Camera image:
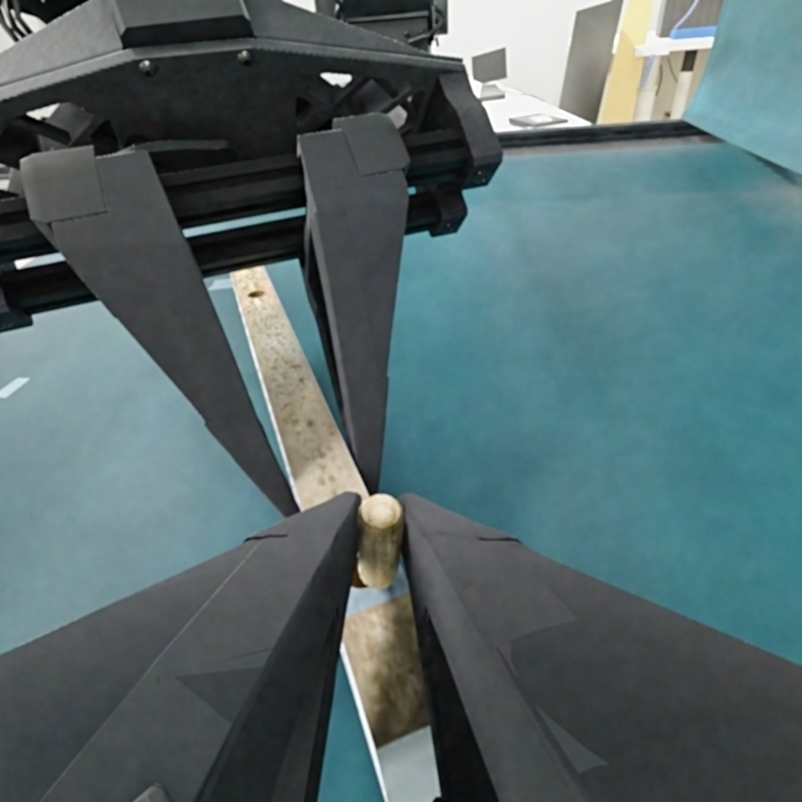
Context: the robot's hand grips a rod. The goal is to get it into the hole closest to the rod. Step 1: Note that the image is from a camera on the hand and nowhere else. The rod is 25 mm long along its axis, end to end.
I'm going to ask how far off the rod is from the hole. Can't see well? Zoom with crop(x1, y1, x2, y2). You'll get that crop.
crop(300, 420, 510, 630)
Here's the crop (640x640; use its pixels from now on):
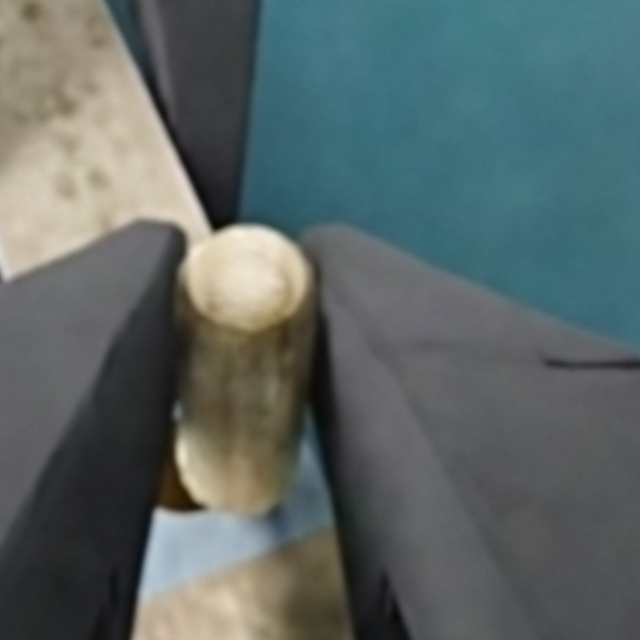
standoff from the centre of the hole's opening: 2.9 mm
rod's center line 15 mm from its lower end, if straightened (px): [217, 321]
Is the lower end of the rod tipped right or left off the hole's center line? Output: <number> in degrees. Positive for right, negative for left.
-4
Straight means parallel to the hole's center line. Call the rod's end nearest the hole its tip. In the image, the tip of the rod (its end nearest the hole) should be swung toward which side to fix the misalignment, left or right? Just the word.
right
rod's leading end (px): [240, 467]
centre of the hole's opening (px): [188, 463]
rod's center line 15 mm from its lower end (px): [244, 361]
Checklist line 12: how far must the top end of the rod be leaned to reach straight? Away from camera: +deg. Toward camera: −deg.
12°
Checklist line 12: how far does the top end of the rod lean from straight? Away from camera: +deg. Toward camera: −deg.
-12°
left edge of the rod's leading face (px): [182, 478]
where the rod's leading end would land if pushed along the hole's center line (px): [244, 492]
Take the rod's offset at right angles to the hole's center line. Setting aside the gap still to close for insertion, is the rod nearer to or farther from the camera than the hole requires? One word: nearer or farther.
nearer
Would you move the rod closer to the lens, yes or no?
No
